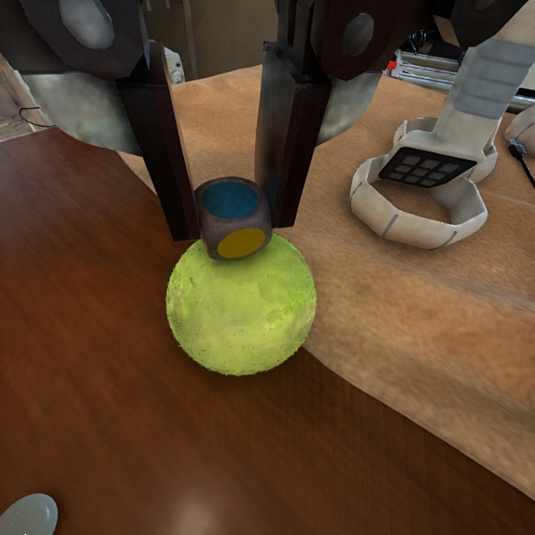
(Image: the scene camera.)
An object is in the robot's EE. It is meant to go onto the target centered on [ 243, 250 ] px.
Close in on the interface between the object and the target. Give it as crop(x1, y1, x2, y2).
crop(150, 170, 290, 310)
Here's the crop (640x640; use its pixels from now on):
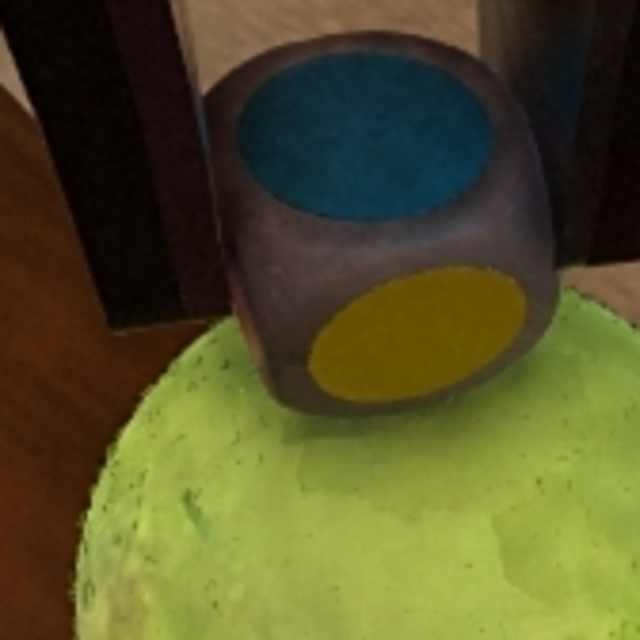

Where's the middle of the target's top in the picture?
[429, 366]

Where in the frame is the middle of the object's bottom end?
[377, 313]

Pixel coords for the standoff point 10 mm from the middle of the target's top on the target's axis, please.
[430, 271]

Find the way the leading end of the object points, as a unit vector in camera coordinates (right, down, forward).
[-0.10, 0.49, 0.86]

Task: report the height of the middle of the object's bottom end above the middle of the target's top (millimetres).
3 mm

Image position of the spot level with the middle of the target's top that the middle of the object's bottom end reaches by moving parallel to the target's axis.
[378, 340]

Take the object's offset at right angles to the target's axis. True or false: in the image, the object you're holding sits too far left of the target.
True

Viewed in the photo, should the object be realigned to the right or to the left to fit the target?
Right

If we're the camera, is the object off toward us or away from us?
away from us

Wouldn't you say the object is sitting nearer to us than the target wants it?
No

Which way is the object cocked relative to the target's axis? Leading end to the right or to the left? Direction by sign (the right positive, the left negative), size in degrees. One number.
-1

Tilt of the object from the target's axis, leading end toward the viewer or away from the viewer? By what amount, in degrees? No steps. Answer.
Away, 8°

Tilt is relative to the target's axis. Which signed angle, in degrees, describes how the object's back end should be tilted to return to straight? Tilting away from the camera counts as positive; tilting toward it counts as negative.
+8°
